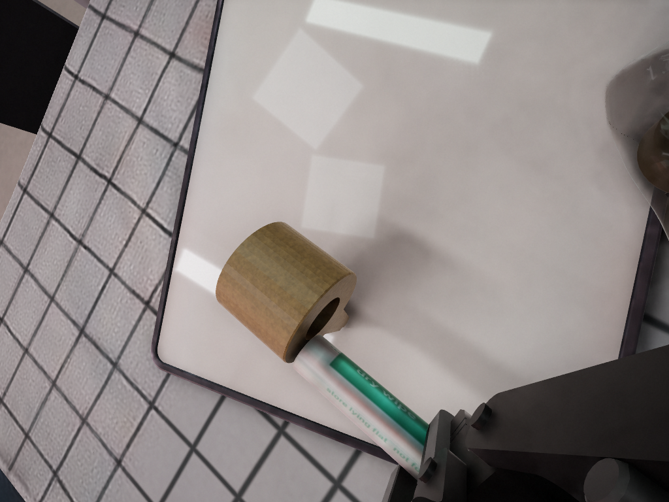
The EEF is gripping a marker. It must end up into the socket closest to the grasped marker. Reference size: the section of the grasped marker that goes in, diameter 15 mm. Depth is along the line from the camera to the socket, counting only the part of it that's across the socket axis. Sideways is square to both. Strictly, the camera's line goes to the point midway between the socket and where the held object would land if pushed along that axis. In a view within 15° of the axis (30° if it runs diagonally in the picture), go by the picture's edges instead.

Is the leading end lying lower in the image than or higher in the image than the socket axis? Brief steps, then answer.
Leading end at (305, 349), socket at (323, 318)
Gap along the axis ≈ 1.4 mm
Pushed straight in, it lands at (302, 347)
Its miss has a component of 35.1 px toward the bottom of the picture
Scale that way ≈ 2.84 px/mm
Offset = 35.1 / 2.84 = 12.4 mm
Answer: lower
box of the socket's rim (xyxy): [305, 297, 339, 340]
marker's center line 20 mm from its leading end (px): (349, 387)
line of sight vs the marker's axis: 78°
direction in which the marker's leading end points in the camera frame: [-0.77, -0.56, 0.31]
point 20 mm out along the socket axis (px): (367, 354)
